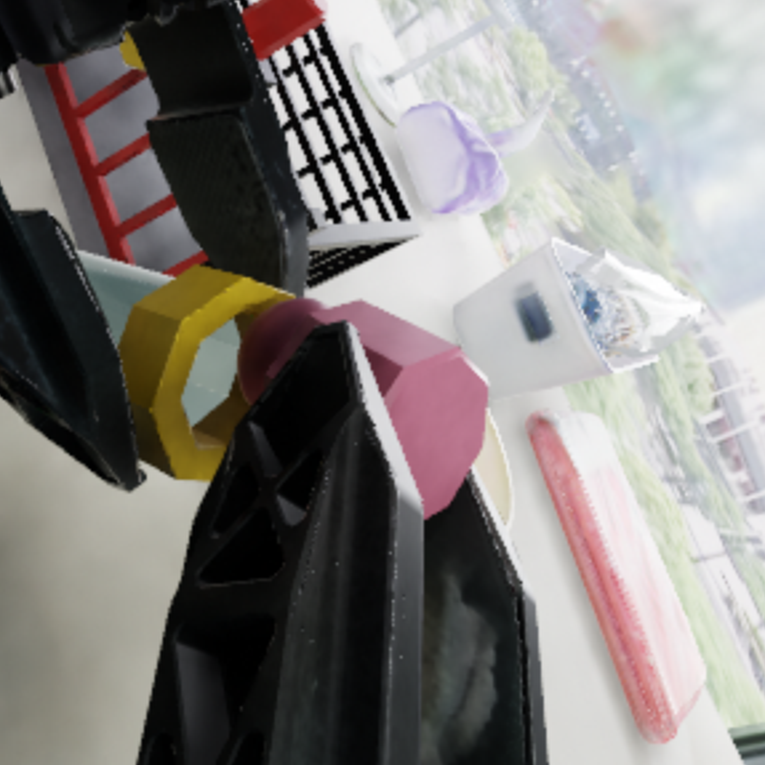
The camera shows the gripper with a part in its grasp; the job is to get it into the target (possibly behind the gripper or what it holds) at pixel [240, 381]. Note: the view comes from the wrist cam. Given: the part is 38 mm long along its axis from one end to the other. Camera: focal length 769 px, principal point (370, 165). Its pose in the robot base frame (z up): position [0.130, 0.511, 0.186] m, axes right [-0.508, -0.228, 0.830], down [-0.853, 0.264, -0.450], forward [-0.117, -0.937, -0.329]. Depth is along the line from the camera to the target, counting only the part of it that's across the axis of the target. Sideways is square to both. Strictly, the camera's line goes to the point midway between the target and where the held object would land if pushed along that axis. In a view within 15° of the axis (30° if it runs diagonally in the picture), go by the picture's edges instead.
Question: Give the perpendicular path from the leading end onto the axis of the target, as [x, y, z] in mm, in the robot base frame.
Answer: [-2.0, 6.7, -4.5]
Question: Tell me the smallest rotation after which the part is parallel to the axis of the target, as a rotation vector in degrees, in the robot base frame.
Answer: [10, 4, 3]
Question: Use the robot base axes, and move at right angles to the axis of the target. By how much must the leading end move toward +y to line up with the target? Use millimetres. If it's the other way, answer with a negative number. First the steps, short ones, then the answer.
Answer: Move toward the bottom of the picture ≈ 7.6 mm, along [-0.57, 0.58, -0.58]
Move further from the camera ≈ -3.3 mm, along [-0.72, -0.70, 0.02]
y: 7.6 × 0.58 + -3.3 × -0.7 = 6.7 mm
Answer: 6.7
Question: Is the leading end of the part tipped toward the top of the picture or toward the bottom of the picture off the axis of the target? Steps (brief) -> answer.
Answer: Leading end at (280, 348)
30 mm back along its center line: (393, 420)
If it were straight, that would be at (414, 393)
The difference has a component of 33.1 px toward the bottom of the picture
At about 6.69 px/mm, that's 33.1 / 6.69 = 4.9 mm
Its back end leans asin(4.9 / 30) = 9° that way, so its leading end points toward the top of the picture
Answer: up
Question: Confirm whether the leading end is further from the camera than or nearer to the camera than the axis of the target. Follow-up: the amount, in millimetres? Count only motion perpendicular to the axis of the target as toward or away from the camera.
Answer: further, 3.3 mm
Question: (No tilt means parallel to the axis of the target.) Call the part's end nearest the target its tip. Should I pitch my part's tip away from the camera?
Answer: No.
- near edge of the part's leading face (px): (241, 332)
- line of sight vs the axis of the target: 46°
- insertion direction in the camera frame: [-0.78, -0.09, 0.62]
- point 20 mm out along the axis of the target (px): (324, 413)
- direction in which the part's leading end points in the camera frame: [-0.66, -0.19, 0.72]
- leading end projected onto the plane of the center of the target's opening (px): (267, 344)
